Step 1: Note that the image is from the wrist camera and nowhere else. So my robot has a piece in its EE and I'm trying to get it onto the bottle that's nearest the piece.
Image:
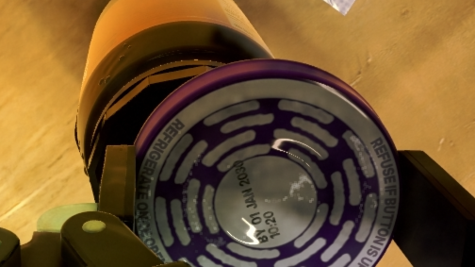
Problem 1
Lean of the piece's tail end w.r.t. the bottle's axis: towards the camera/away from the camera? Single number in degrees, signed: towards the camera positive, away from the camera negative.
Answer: 1.3
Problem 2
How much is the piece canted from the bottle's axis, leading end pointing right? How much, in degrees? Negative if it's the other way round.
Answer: 0.6
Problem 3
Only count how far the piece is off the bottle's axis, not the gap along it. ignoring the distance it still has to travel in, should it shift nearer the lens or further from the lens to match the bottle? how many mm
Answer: further from the lens, 1.0 mm
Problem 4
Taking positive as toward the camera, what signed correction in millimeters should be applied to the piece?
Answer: -1.0 mm
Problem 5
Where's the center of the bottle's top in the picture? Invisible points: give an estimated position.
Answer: (197, 177)
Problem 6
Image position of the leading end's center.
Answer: (259, 187)
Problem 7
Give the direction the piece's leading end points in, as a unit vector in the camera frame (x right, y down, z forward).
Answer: [0.00, -0.28, 0.96]
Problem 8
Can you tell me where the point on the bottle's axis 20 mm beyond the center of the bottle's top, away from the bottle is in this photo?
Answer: (205, 214)
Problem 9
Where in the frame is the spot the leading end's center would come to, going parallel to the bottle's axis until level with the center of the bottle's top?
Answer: (248, 159)
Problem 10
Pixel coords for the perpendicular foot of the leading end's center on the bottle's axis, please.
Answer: (204, 206)
